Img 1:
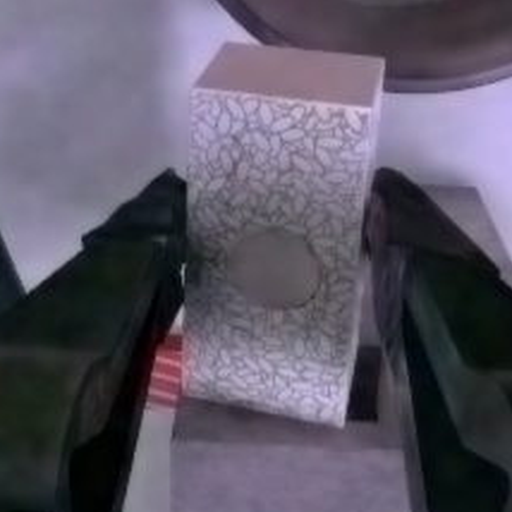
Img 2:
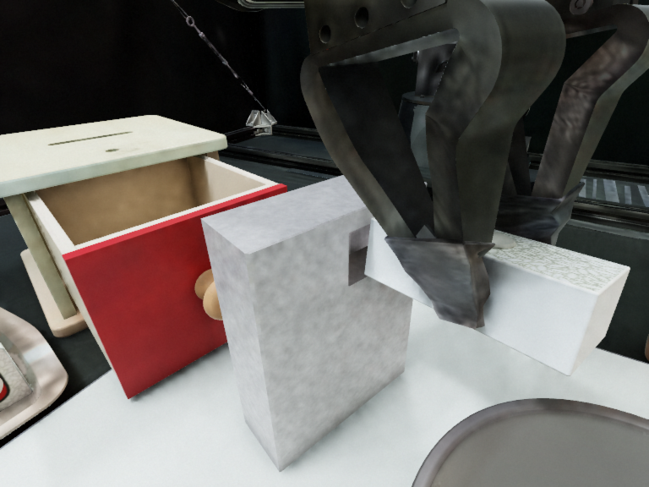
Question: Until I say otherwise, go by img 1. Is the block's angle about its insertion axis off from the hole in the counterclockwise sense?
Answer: No.
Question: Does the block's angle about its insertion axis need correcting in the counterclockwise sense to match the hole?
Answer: Yes.
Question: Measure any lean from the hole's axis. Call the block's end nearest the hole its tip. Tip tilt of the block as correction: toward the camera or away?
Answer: As correction, the tip should be tilted 5° toward the camera.
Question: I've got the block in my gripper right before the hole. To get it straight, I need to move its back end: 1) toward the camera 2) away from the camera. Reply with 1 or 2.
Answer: 2
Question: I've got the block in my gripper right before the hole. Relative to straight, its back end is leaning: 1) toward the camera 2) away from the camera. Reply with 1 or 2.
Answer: 1
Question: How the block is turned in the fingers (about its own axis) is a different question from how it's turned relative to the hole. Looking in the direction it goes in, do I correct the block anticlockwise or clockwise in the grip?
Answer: anticlockwise
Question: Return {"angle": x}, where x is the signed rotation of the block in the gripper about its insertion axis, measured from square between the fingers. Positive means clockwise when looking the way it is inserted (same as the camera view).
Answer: {"angle": 11}
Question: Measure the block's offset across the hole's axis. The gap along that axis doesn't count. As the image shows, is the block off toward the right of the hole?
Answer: No
